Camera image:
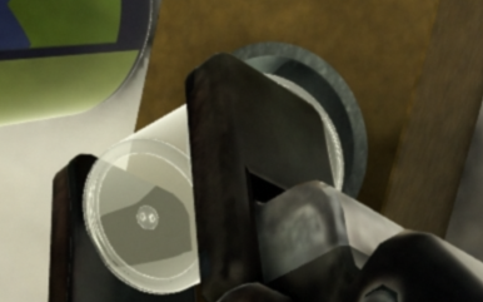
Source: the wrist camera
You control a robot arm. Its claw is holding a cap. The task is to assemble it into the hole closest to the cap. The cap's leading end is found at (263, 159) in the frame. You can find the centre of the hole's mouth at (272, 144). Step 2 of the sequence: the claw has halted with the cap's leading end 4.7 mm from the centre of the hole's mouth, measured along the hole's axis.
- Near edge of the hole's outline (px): (350, 122)
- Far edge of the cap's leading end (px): (193, 177)
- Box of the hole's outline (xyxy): [197, 55, 354, 231]
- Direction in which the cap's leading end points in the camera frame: [0.46, -0.16, 0.87]
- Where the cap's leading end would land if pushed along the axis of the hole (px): (277, 155)
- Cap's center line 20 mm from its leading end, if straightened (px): (196, 178)

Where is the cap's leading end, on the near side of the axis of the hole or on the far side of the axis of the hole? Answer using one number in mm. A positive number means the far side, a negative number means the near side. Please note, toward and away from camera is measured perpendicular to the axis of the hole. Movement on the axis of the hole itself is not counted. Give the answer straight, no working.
0

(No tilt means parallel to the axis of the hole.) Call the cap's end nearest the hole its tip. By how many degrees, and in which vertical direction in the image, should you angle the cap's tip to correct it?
6° down

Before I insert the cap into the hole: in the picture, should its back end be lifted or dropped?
Lifted

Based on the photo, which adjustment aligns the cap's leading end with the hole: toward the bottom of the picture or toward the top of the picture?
Up
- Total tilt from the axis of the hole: 6°
